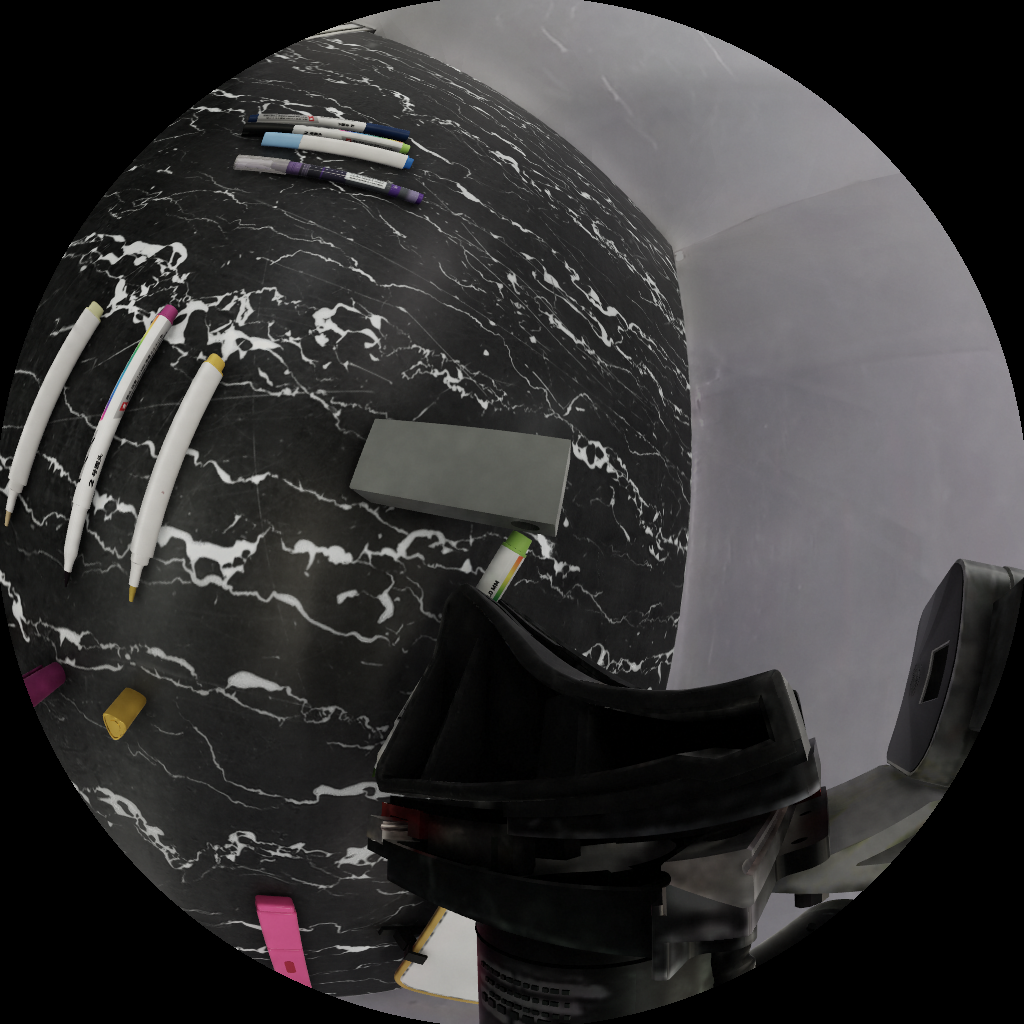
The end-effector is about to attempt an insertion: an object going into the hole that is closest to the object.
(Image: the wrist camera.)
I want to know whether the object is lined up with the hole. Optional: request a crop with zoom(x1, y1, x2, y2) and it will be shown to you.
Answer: zoom(450, 500, 570, 620)
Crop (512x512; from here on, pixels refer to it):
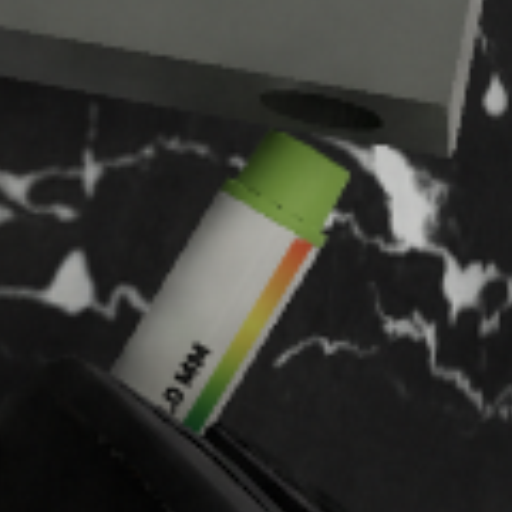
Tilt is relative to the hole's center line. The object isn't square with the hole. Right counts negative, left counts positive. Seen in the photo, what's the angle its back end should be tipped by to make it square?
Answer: -19°
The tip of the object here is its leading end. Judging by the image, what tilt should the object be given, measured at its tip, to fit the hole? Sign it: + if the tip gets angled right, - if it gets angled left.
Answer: -19°
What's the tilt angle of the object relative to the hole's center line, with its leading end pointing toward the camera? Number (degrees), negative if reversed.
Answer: 8
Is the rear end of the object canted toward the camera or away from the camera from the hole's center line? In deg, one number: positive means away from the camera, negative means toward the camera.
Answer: 8
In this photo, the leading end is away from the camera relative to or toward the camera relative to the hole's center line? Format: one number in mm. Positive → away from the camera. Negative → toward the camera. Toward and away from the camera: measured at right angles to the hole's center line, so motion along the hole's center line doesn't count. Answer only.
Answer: 3
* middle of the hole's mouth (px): (321, 111)
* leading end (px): (311, 150)
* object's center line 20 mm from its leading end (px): (200, 333)
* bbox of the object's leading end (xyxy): [270, 126, 351, 175]
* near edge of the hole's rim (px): (324, 95)
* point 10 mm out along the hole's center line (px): (298, 215)
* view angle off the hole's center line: 76 degrees
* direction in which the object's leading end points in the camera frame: [0.51, -0.85, 0.10]
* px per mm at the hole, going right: 10.8
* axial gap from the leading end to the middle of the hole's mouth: 3 mm
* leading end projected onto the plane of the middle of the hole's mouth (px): (318, 117)
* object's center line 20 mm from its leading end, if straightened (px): (265, 359)
